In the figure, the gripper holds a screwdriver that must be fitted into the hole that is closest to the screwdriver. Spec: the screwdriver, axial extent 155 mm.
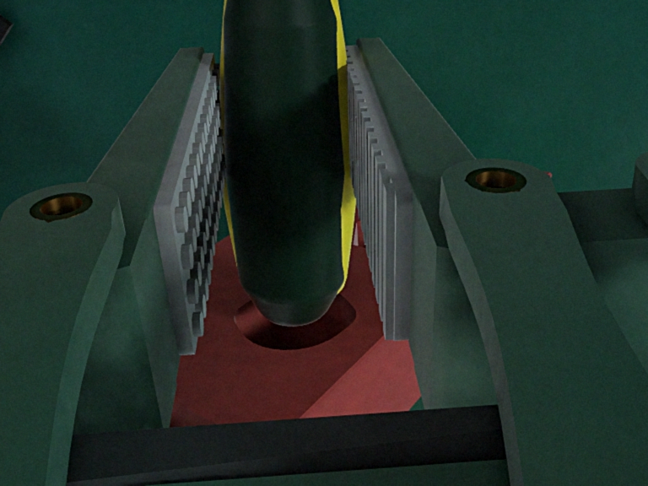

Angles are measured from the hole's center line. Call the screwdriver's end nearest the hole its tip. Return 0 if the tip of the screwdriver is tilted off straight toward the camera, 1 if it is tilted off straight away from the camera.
0
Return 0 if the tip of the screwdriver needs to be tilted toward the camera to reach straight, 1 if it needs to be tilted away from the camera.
1
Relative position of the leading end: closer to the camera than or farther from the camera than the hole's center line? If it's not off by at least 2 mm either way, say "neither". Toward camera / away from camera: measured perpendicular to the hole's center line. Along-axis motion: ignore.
closer
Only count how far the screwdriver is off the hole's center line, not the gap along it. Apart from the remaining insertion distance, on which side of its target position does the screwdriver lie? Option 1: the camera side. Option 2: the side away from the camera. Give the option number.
1
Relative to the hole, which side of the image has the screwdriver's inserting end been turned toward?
Left
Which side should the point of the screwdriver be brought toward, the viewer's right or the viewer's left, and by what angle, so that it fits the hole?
The viewer's right, 3.8°
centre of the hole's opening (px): (294, 314)
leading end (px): (294, 314)
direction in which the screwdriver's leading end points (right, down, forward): [0.01, 0.90, 0.44]
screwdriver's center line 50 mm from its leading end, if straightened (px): (268, 93)
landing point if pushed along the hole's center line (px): (295, 323)
